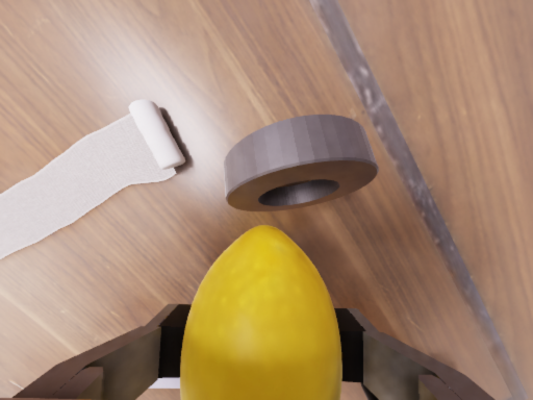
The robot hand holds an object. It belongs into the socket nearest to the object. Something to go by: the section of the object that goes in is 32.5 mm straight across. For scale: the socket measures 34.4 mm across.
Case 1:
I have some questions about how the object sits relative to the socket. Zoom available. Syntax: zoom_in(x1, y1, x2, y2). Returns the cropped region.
zoom_in(120, 70, 450, 400)
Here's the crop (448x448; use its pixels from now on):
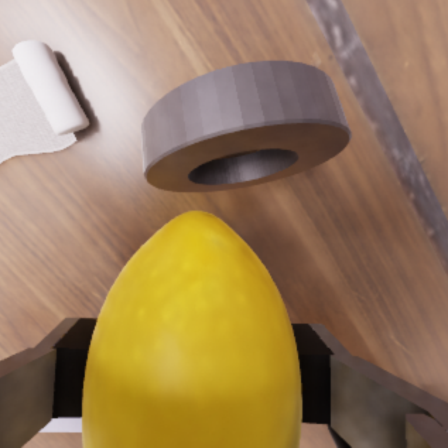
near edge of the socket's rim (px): (245, 151)
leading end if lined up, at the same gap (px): (247, 202)
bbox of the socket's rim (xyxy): [188, 149, 298, 184]
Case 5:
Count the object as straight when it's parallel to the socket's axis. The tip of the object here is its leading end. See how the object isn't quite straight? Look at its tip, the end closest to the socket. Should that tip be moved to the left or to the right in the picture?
Left
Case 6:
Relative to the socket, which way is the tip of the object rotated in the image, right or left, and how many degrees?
Right, 10 degrees
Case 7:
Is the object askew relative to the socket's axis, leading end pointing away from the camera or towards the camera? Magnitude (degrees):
towards, 11 degrees
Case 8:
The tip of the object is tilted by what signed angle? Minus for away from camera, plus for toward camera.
+11°
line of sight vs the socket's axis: 75 degrees
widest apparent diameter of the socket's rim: 113 px
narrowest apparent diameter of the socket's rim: 29 px
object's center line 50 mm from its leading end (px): (194, 376)
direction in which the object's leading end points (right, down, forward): [0.02, -1.00, 0.05]
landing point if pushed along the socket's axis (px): (193, 179)
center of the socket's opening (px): (241, 170)
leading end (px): (197, 210)
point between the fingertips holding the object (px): (194, 338)
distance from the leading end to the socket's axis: 15.9 mm
